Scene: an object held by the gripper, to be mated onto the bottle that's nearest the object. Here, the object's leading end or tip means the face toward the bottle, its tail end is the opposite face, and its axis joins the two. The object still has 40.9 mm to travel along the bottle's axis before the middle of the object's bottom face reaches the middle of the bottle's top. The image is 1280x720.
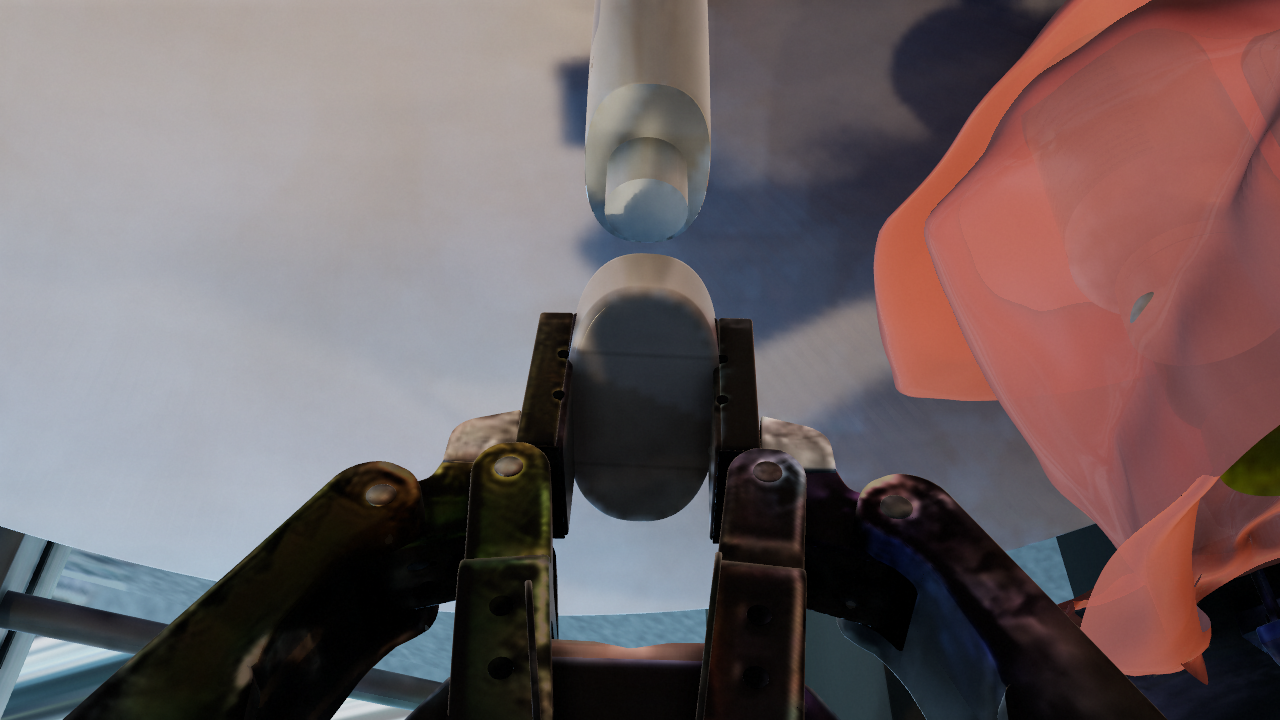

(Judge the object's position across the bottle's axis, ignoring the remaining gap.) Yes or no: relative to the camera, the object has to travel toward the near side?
Yes
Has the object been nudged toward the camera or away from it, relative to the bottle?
Away from it
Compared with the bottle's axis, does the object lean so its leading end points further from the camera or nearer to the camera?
further
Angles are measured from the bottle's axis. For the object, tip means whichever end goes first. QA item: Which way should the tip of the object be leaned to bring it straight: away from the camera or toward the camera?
The tip should be leaned 27° toward the camera.
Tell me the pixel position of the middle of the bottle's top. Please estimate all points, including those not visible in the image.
(646, 211)
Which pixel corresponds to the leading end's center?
(643, 366)
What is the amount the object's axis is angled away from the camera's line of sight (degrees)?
23°
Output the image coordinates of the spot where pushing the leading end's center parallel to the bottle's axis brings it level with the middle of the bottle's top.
(647, 223)
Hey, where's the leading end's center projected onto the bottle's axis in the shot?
(641, 354)
